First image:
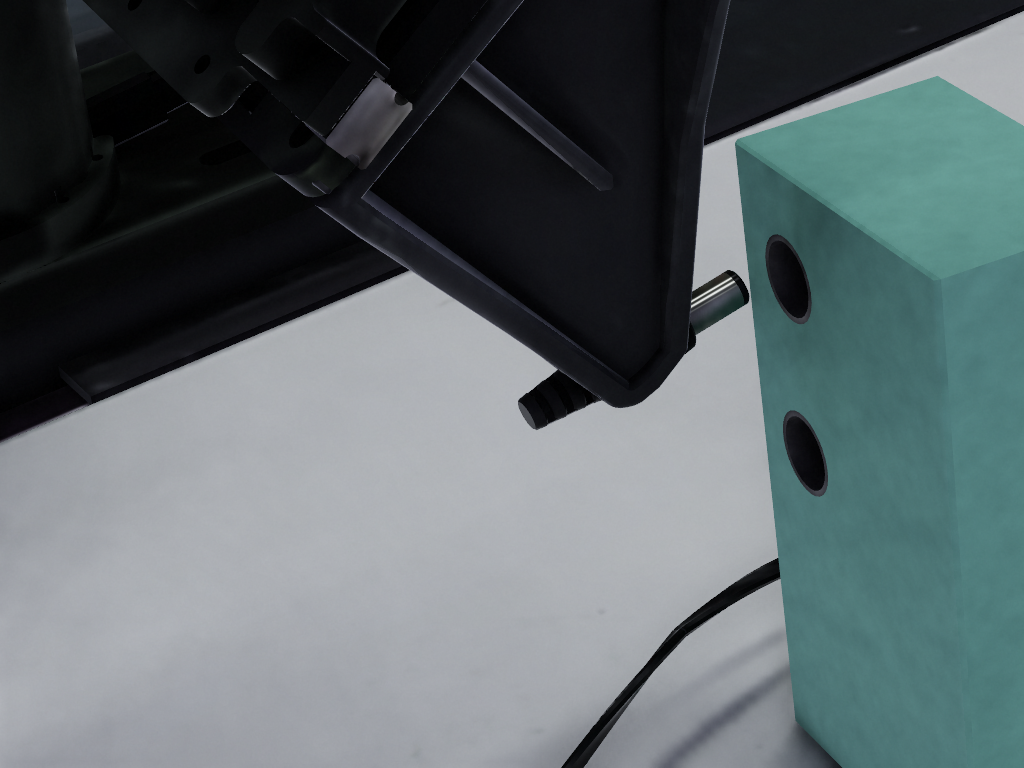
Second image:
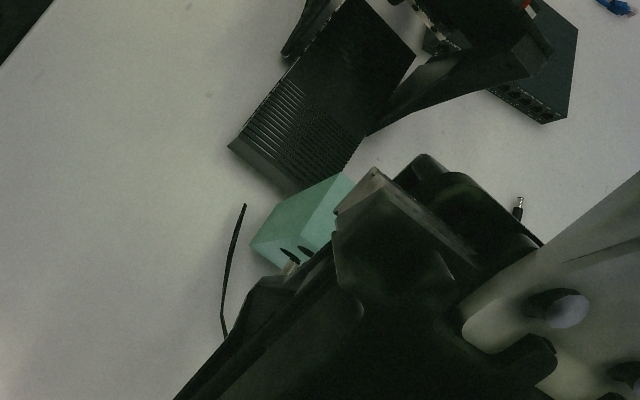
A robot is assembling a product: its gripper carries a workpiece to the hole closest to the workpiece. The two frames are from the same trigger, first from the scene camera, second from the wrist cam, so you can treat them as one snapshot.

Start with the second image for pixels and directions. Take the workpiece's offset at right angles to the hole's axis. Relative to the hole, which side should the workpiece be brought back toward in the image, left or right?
Right
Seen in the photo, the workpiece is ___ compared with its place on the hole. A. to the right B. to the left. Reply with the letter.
B
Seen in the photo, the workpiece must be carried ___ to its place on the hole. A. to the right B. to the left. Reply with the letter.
A
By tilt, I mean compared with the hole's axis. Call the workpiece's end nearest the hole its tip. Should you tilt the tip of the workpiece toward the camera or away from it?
away
